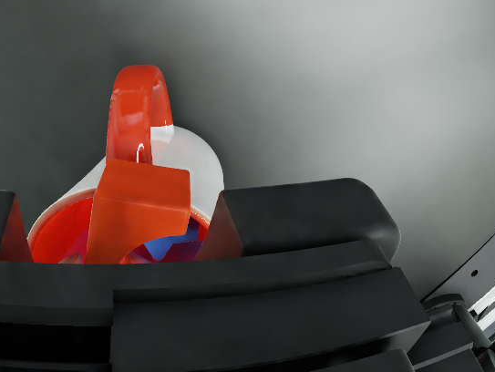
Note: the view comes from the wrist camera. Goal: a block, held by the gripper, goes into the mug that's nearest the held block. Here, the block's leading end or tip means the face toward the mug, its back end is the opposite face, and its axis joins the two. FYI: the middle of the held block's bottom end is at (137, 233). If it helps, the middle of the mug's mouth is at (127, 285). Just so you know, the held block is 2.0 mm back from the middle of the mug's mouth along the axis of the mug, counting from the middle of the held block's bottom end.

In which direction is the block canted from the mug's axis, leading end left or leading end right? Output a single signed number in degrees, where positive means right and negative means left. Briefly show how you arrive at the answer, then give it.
Leading end at (137, 233)
10 mm back along its center line: (134, 248)
If it were straight, that would be at (131, 247)
The difference has a component of 2.5 px right
At about 2.8 px/mm, that's 2.5 / 2.8 = 0.9 mm
Its back end leans asin(0.9 / 10) = 5° that way, so its leading end points left
=> -5
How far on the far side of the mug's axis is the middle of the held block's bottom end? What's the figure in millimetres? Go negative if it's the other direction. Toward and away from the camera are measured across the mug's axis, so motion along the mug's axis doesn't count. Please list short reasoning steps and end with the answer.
Leading end at (137, 233), mug at (127, 285)
Gap along the axis ≈ 2.0 mm
Pushed straight in, it lands at (137, 231)
Its miss has a component of 54.3 px toward the camera
Scale that way ≈ 2.04 px/mm
Offset = 54.3 / 2.04 = 26.6 mm
=> -26.6
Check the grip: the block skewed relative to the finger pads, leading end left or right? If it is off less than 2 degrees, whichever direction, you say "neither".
right
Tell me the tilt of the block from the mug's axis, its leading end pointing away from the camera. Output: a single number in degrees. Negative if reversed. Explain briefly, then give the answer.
Leading end at (137, 233)
10 mm back along its center line: (134, 248)
If it were straight, that would be at (131, 247)
The difference has a component of 0.1 px away from the camera
At about 2.28 px/mm, that's 0.1 / 2.28 = 0.0 mm
Its back end leans asin(0.0 / 10) = 0° that way
=> 0
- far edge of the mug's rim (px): (101, 349)
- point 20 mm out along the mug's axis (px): (116, 315)
